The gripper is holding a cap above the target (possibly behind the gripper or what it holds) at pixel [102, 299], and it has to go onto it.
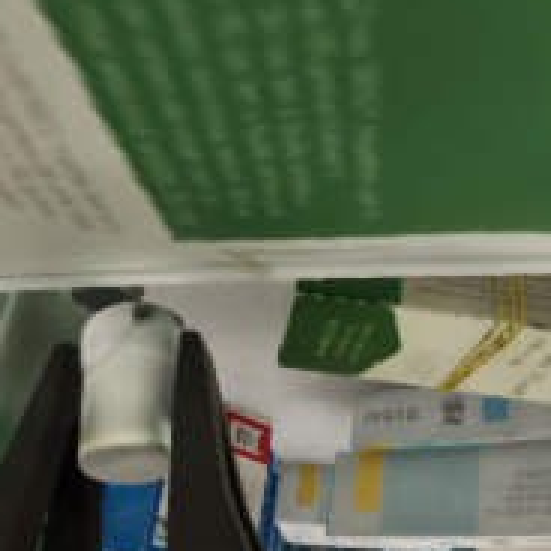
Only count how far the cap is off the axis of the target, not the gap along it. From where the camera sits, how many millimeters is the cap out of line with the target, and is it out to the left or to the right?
7.9 mm, to the right

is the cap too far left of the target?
no

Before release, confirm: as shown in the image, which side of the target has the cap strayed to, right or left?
Right

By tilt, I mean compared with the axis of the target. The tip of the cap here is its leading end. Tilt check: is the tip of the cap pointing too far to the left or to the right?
left

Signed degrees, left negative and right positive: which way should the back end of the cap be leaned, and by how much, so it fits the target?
-6°

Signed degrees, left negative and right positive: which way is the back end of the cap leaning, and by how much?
+6°

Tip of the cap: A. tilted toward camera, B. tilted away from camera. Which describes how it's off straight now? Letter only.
B

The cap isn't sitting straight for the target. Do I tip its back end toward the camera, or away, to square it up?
Away
